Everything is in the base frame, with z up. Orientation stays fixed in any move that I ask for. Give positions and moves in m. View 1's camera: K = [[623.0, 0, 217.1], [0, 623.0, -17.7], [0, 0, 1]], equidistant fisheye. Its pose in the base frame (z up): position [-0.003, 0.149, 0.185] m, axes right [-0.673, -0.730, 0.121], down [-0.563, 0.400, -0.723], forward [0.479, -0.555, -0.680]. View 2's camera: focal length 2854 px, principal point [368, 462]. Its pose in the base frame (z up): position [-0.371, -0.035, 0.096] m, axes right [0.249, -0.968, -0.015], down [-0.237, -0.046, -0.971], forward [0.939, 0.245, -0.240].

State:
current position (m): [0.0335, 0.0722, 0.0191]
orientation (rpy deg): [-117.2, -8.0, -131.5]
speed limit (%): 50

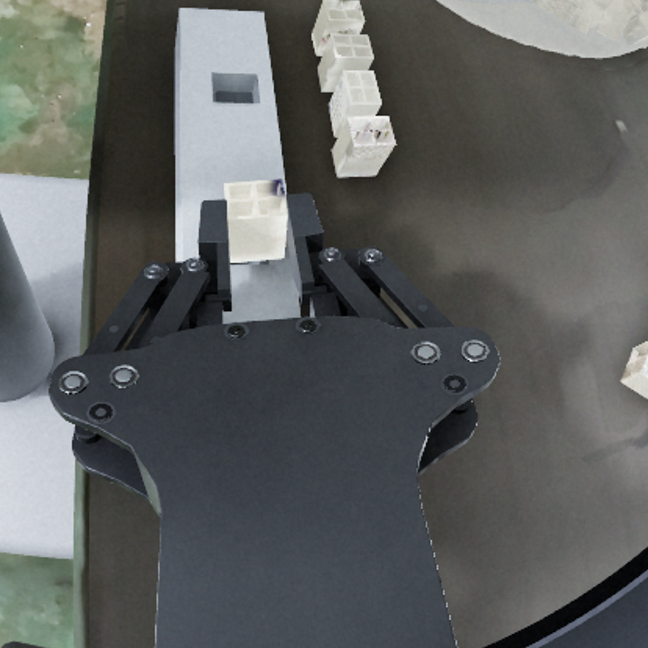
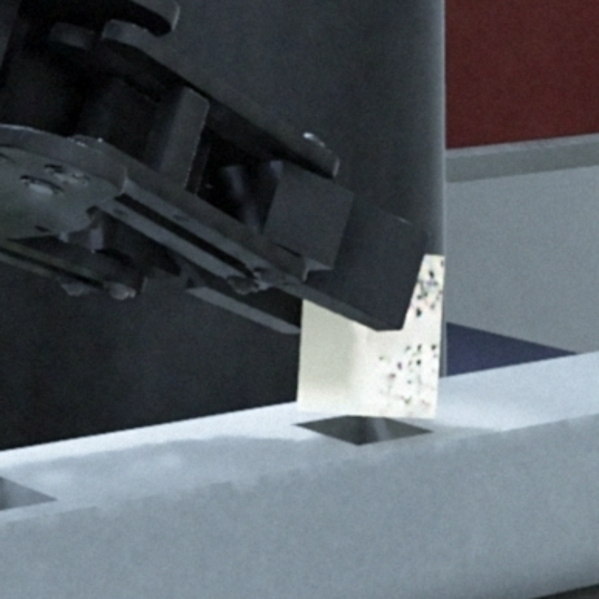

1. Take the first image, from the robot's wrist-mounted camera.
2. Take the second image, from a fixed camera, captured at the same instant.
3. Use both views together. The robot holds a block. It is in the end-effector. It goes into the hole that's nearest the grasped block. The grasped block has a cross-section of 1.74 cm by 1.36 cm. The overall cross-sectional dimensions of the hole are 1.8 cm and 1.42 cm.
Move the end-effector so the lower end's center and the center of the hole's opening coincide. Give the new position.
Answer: [0.0349, 0.0731, 0.0166]
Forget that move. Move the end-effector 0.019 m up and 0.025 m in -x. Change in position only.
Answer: [-0.0250, 0.0000, 0.0190]
